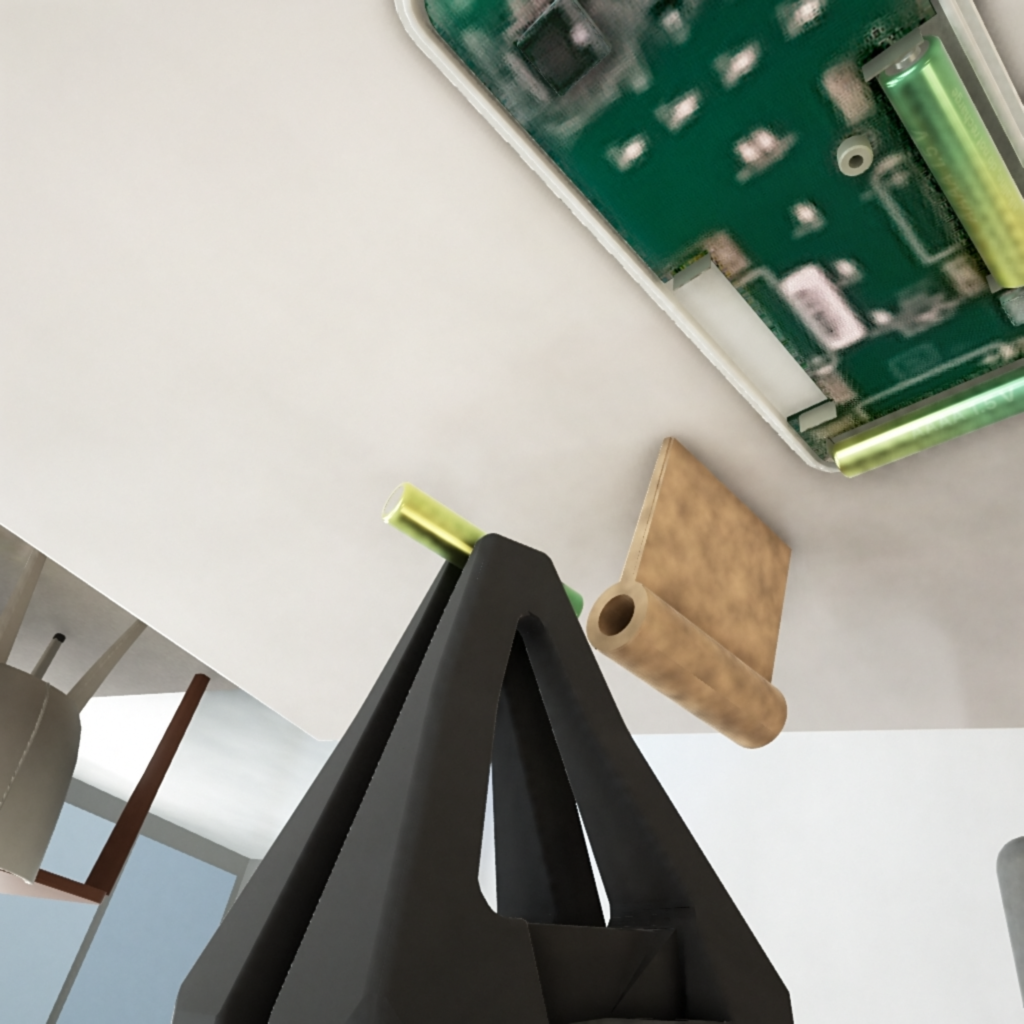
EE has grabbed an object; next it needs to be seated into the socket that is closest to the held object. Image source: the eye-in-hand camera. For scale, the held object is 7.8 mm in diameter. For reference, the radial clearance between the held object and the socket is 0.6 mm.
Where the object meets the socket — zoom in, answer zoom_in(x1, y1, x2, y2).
zoom_in(530, 560, 670, 700)
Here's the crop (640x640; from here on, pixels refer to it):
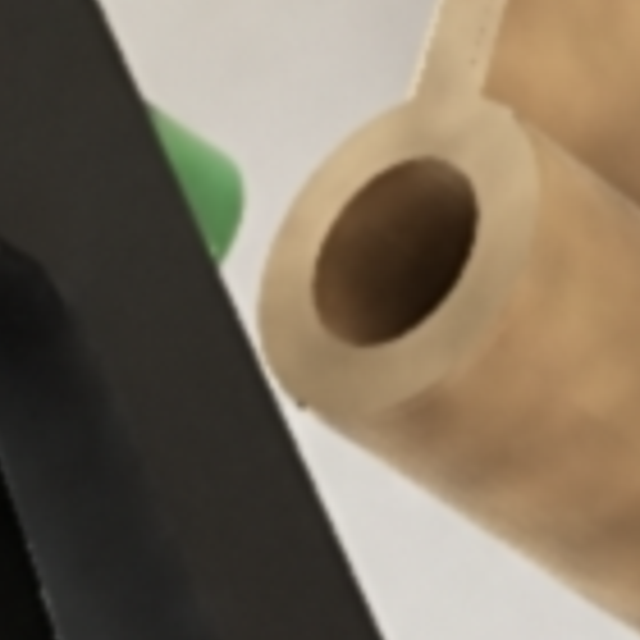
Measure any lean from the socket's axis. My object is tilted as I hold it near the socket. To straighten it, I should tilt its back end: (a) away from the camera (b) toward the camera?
b
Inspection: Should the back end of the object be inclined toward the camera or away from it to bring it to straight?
The back end should be inclined 5° toward the camera.
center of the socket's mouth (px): (394, 250)
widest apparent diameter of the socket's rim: 211 px
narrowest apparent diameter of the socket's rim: 137 px
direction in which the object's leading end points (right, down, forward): [0.76, 0.51, 0.41]
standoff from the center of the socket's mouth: 9 mm
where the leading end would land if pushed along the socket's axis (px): (338, 342)
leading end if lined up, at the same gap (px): (258, 152)
